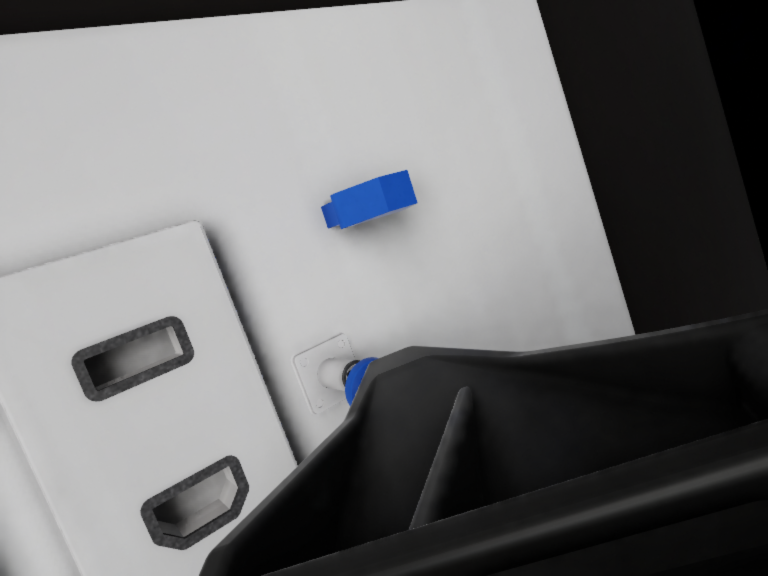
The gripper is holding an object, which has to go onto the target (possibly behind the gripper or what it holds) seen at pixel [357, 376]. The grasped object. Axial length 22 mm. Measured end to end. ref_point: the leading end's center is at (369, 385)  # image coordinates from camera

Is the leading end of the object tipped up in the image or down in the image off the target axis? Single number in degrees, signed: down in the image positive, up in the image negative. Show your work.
Leading end at (369, 385)
10 mm back along its center line: (391, 393)
If it were straight, that would be at (390, 388)
The difference has a component of 4.7 px down in the image
At about 4.31 px/mm, that's 4.7 / 4.31 = 1.1 mm
Its back end leans asin(1.1 / 10) = 6° that way, so its leading end points up in the image
Answer: -6

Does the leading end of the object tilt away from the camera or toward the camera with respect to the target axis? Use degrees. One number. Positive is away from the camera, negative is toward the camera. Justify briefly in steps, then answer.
If it were straight, the object would be seen about 31° from end-on
It's seen about 34° from end-on
Its back end leans 34 - 31 = 3° away from the camera, so its leading end points toward the camera
Answer: -3

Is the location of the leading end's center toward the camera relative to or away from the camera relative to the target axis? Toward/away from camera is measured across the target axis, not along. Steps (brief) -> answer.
Leading end at (369, 385), target at (357, 376)
Gap along the axis ≈ 4.2 mm
Pushed straight on, it lands at (361, 384)
Its miss has a component of 4.7 px away from the camera
Scale that way ≈ 3.36 px/mm
Offset = 4.7 / 3.36 = 1.4 mm
Answer: Away
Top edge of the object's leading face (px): (375, 357)
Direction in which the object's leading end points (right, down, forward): [-0.55, -0.04, 0.83]
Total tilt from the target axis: 7°
